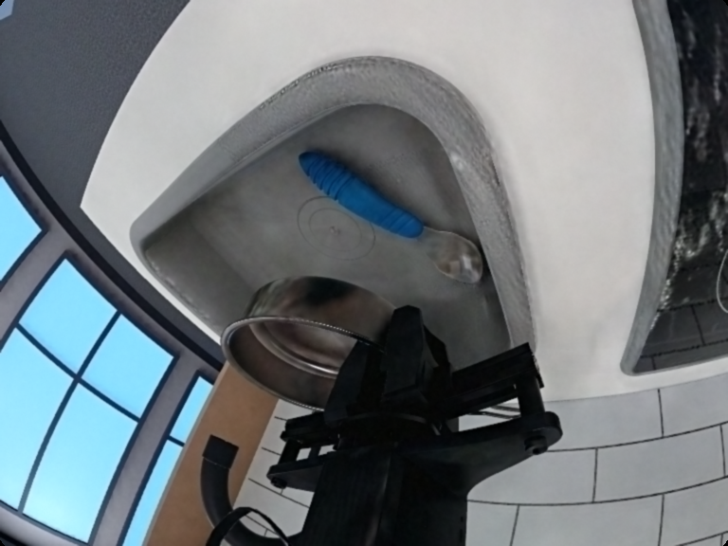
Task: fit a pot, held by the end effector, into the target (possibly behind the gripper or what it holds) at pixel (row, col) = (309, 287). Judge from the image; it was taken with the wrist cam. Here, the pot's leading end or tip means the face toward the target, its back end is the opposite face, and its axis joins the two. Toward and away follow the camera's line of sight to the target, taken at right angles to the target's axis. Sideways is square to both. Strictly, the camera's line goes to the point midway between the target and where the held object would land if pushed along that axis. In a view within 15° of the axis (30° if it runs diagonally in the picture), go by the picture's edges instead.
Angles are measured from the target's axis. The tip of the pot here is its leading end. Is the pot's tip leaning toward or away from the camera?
It's leaning away from the camera.

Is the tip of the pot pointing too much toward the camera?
No

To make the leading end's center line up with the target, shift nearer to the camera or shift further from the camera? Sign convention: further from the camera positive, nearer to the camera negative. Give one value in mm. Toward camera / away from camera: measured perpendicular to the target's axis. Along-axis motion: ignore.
+11.8

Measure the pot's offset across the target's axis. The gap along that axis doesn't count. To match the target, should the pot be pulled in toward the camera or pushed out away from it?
Pushed out

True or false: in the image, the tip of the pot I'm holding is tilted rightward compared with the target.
False

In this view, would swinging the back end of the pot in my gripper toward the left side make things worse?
No
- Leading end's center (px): (331,331)
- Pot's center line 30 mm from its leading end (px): (317,383)
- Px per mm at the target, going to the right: 1.8
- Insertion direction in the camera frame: [0.29, -0.73, 0.62]
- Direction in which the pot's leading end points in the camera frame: [0.16, -0.70, 0.69]
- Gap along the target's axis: 6.7 mm
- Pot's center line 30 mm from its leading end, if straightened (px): (310,382)
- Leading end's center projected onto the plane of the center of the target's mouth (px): (335,320)
